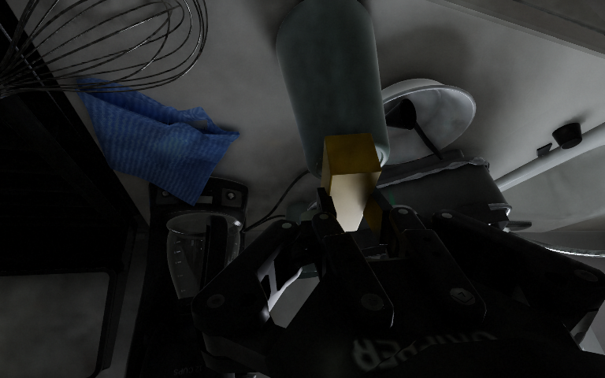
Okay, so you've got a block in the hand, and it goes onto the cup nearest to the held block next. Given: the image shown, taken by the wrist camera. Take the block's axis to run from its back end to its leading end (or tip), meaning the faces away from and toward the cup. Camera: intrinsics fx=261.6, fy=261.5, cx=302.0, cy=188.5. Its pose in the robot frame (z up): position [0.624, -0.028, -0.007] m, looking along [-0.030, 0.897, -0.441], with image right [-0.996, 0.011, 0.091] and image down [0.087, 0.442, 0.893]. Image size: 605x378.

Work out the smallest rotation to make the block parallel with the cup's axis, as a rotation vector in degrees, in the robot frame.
[-5, -1, 0]
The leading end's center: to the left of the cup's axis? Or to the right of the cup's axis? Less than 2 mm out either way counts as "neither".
left
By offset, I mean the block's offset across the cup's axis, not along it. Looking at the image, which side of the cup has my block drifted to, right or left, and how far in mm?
Left, 7.0 mm
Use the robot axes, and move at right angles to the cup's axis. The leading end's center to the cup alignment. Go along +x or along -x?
-x
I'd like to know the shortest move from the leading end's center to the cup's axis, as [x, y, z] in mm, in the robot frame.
[-6.6, -2.3, 0.0]
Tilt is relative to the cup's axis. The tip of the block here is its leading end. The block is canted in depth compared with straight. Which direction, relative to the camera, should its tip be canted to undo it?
Toward the camera
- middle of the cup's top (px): [348, 163]
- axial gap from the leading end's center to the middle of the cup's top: 0.0068 m
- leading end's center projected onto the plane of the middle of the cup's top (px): [338, 166]
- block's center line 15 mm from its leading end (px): [343, 192]
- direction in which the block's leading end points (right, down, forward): [-0.08, -0.85, 0.52]
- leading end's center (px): [340, 174]
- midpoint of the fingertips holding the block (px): [344, 199]
